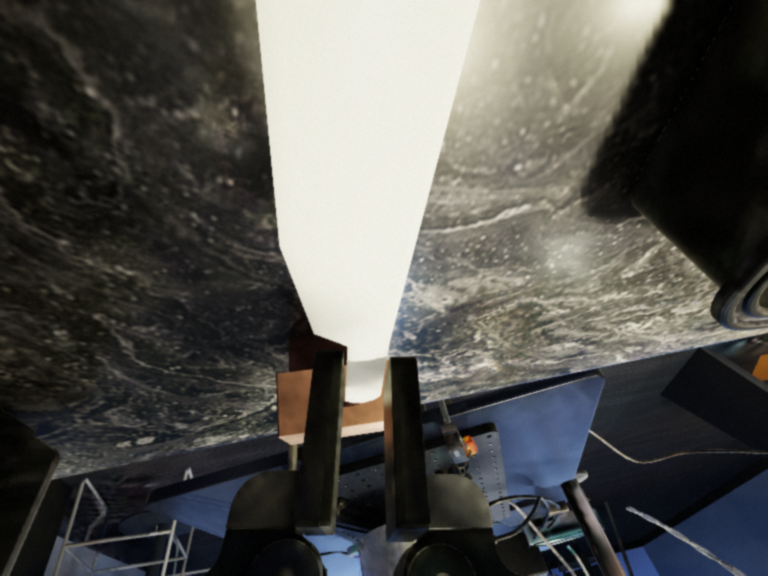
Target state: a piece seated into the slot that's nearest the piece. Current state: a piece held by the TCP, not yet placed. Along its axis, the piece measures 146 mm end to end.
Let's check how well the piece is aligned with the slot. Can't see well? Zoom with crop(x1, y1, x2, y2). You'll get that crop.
crop(310, 340, 430, 460)
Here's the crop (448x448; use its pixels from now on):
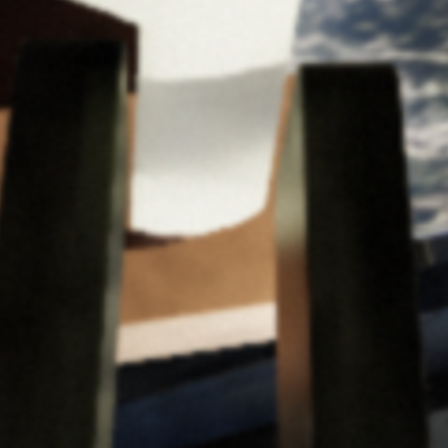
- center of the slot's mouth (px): (147, 236)
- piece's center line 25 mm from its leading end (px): (197, 175)
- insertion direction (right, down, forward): [-0.10, 0.44, 0.89]
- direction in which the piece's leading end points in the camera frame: [-0.04, 0.44, 0.90]
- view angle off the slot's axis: 9°
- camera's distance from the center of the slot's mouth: 16.2 cm

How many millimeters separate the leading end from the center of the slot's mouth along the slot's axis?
Hard to tell from nearly end-on: roughly 12 to 29 mm. A look from the side would settle it.
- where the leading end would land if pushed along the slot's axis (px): (191, 250)

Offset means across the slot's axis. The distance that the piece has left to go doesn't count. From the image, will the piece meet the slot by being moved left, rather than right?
Yes

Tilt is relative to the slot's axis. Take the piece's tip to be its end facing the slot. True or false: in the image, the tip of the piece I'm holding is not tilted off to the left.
True

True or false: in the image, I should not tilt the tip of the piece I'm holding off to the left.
False

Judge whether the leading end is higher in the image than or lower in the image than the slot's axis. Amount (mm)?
1.5 mm lower

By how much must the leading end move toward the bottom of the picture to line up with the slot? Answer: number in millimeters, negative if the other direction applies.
-1.5

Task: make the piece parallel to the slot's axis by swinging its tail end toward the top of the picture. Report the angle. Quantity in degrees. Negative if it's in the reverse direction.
0
